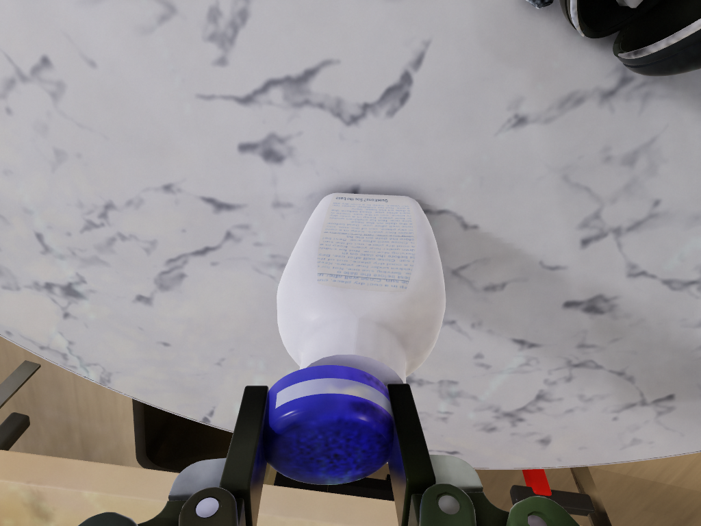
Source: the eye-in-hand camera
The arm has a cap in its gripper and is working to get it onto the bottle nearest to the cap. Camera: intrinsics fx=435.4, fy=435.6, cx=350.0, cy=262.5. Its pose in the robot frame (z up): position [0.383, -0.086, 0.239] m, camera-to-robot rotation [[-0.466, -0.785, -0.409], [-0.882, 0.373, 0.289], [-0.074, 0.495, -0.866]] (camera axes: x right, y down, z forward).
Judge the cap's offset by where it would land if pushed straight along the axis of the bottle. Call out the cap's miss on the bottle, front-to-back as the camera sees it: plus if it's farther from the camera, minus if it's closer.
+0.9 mm
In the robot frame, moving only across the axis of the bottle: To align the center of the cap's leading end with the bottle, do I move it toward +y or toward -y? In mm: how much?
6.1 mm -y
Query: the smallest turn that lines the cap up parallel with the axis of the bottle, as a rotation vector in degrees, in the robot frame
[-3, 8, 0]
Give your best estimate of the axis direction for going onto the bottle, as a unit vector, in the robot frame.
[0.00, 0.00, -1.00]
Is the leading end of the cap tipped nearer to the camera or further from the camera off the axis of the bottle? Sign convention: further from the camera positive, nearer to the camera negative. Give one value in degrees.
-5
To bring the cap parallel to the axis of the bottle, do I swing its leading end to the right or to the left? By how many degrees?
7° right
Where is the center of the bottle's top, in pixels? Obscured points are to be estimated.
(350, 397)
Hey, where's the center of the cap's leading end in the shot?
(328, 406)
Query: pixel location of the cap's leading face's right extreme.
(390, 407)
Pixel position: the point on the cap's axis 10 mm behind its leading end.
(328, 434)
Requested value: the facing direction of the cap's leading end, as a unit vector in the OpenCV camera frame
[-0.04, -0.58, 0.81]
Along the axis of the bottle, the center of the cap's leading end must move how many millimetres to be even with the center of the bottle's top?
4.0 mm
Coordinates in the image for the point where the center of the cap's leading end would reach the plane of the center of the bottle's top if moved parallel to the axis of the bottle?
(329, 396)
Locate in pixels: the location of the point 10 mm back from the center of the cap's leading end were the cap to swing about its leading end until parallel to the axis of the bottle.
(324, 432)
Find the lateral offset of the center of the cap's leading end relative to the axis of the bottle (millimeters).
6.7
